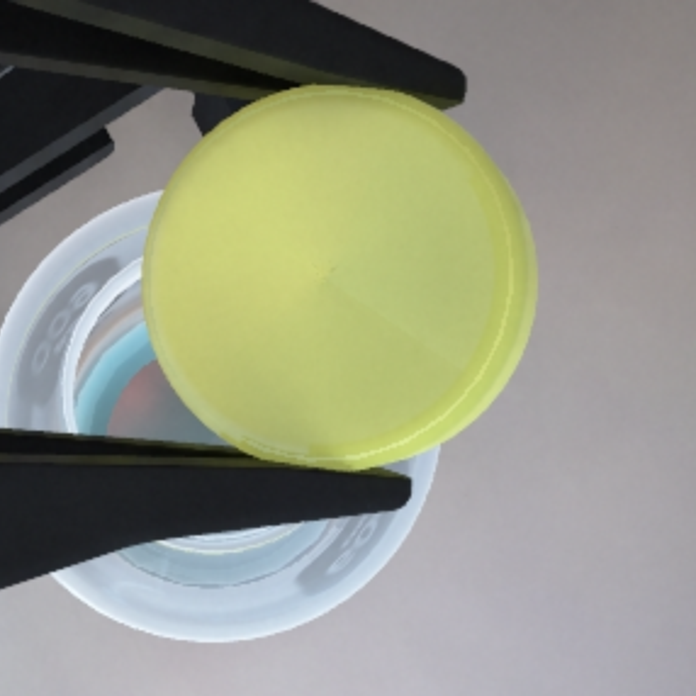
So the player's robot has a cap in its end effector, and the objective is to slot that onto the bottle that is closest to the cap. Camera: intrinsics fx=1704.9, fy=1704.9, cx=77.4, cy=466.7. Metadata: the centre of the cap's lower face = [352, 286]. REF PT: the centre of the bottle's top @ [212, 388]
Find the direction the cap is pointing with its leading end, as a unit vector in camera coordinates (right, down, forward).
[0.32, -0.04, 0.94]
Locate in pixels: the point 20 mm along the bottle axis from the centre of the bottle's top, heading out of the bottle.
[212, 374]
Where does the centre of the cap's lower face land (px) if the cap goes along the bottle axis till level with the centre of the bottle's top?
[345, 298]
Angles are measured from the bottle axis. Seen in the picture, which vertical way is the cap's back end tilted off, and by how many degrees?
Down, 4°
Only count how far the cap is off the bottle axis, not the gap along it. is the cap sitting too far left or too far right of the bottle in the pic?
too far right
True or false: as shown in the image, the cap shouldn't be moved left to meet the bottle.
False
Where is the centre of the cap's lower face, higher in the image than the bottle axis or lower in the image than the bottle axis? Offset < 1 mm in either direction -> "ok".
Higher
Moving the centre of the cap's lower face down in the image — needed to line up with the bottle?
Yes
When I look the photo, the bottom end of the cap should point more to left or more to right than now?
left
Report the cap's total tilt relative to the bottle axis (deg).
15 deg
